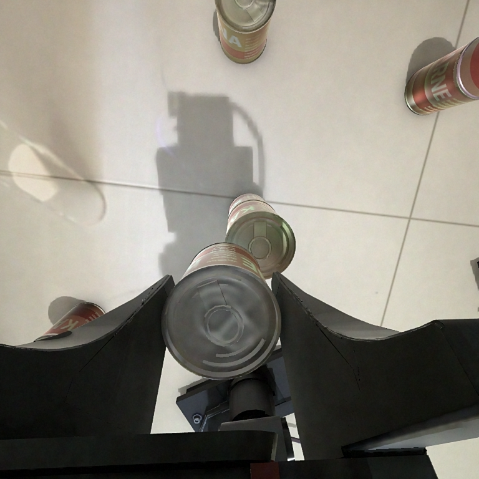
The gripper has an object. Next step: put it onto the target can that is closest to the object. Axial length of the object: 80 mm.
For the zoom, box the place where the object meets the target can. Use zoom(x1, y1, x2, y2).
zoom(90, 200, 310, 420)
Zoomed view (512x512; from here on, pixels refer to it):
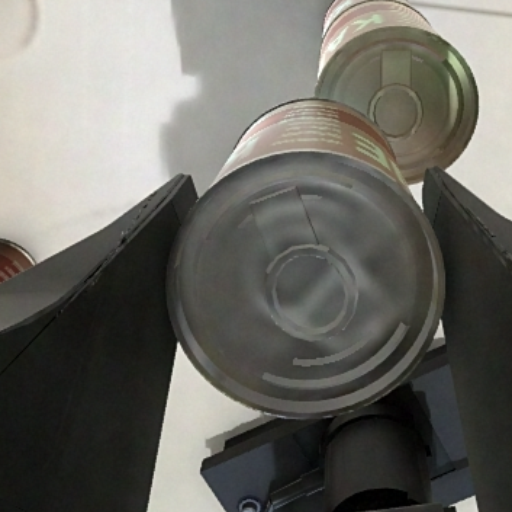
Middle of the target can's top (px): [396, 109]
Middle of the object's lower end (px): [313, 181]
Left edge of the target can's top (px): [312, 116]
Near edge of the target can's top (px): [390, 25]
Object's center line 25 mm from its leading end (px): [311, 205]
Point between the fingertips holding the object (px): [307, 164]
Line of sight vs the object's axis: 15°
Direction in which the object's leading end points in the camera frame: [-0.03, -0.12, 0.99]
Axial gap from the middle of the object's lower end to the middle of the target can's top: 10 mm
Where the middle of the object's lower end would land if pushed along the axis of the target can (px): [314, 170]
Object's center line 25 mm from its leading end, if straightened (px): [310, 216]
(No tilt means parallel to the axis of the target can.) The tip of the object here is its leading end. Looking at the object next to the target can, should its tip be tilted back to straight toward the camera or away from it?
Its tip should be tilted back toward the camera.
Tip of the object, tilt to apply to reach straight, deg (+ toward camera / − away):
7°
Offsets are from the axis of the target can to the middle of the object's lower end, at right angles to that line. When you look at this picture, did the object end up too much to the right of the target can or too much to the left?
left
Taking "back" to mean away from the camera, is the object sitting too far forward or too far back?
too far back
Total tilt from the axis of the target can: 8°
